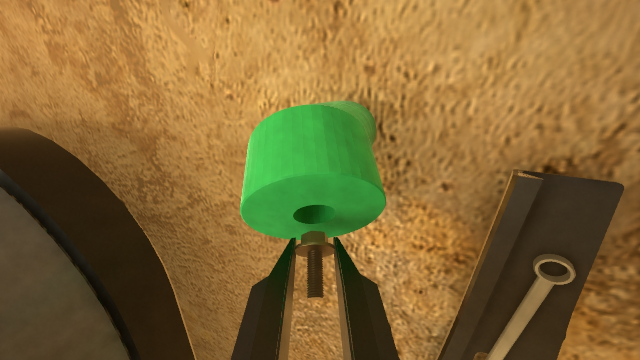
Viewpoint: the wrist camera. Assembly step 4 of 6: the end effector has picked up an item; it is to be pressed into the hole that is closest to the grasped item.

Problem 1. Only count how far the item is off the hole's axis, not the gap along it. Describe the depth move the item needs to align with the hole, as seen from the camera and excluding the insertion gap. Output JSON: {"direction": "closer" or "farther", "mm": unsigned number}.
{"direction": "closer", "mm": 6}
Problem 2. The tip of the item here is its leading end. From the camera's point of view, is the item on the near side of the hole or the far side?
The far side.
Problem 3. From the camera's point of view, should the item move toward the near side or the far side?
Toward the near side.
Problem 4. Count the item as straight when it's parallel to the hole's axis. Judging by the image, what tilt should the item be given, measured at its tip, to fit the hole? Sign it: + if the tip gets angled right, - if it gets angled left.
-3°
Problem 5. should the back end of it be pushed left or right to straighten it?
right
